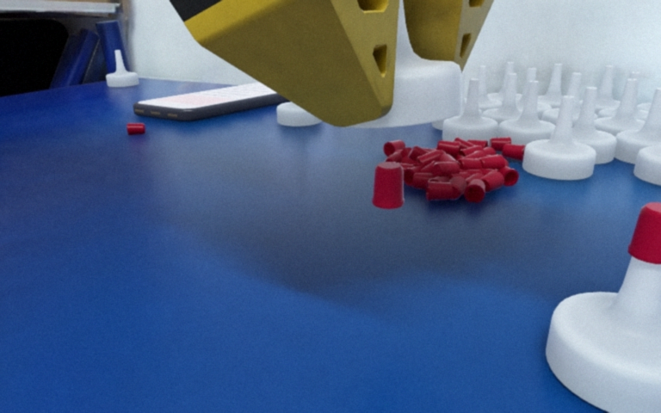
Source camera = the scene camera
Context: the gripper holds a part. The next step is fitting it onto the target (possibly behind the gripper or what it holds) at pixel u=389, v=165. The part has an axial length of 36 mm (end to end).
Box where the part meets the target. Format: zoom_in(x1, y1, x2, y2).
zoom_in(270, 10, 460, 200)
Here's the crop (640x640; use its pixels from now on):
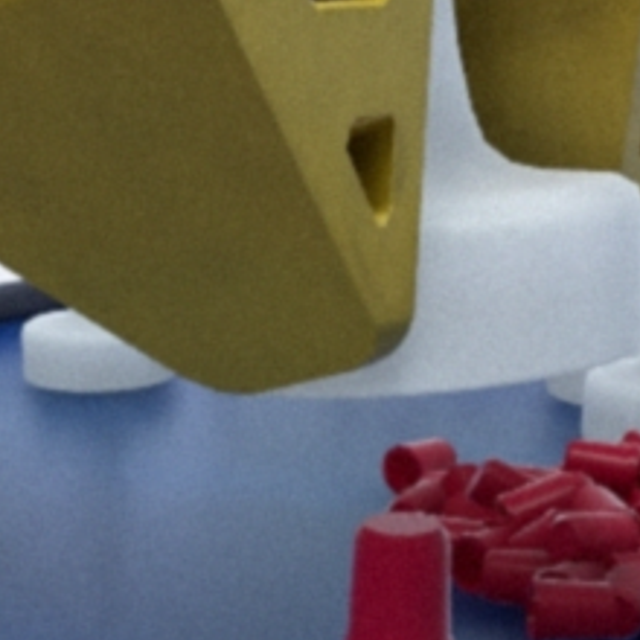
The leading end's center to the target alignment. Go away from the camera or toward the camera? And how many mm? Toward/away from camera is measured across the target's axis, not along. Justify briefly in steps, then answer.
Leading end at (422, 355), target at (401, 523)
Gap along the axis ≈ 12.6 mm
Pushed straight on, it lands at (417, 519)
Its miss has a component of 4.5 px away from the camera
Scale that way ≈ 3.95 px/mm
Offset = 4.5 / 3.95 = 1.1 mm
Answer: toward, 1.1 mm
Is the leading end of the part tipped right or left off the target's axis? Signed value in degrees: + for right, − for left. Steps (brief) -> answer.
Leading end at (422, 355)
10 mm back along its center line: (414, 215)
If it were straight, that would be at (426, 216)
The difference has a component of 12.6 px left
At about 14.09 px/mm, that's 12.6 / 14.09 = 0.9 mm
Its top leans asin(0.9 / 10) = 5° that way, so its leading end points right
Answer: 5
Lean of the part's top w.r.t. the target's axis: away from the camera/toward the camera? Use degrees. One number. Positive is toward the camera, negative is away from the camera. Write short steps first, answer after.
Leading end at (422, 355)
10 mm back along its center line: (414, 215)
If it were straight, that would be at (426, 216)
The difference has a component of 1.0 px away from the camera
At about 1.88 px/mm, that's 1.0 / 1.88 = 0.5 mm
Its top leans asin(0.5 / 10) = 3° that way, so its leading end points toward the camera
Answer: -3
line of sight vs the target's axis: 72 degrees
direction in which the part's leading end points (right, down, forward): [0.10, 0.94, 0.32]
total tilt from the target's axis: 6 degrees
